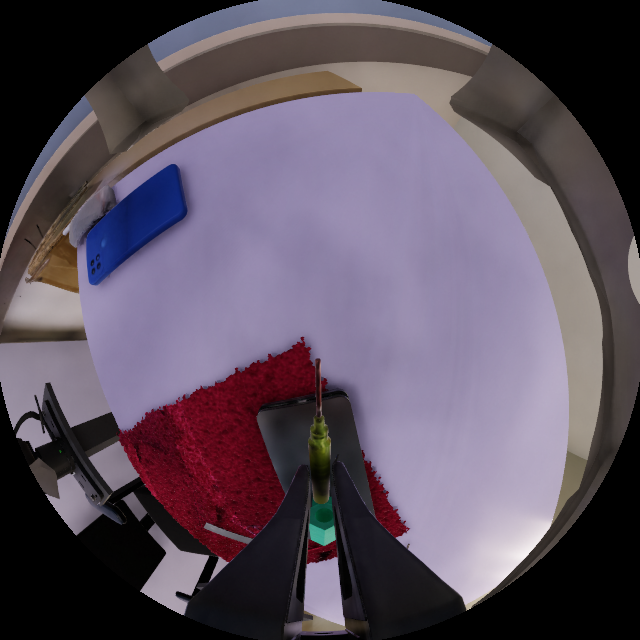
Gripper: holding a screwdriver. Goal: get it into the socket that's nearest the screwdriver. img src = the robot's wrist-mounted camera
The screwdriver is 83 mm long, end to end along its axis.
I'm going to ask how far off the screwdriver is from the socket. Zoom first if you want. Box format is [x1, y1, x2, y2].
[290, 450, 390, 550]
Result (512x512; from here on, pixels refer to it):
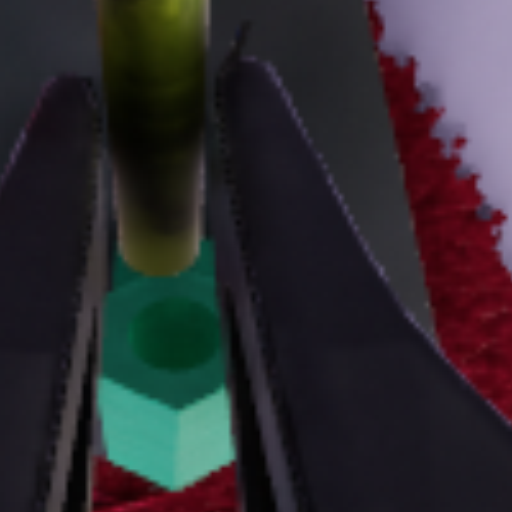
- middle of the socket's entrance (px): (175, 334)
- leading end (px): (160, 247)
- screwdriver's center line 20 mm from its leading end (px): (156, 147)
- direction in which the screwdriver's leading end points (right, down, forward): [0.02, 0.96, 0.27]
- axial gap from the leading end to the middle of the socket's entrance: 21.6 mm
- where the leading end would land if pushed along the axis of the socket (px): (160, 319)
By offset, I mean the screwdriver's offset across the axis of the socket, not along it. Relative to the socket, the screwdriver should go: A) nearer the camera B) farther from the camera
A
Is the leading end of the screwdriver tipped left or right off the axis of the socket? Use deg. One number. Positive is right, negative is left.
0.6
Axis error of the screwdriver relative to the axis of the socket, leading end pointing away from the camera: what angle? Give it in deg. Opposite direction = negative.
-3.6
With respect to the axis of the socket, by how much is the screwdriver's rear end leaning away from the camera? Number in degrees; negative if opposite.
3.6
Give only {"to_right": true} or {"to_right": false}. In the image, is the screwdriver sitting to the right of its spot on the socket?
{"to_right": false}
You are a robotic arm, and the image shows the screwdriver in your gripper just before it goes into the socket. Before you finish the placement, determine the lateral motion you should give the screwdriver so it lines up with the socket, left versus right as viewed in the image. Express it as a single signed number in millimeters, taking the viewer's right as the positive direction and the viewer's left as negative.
+1.7 mm
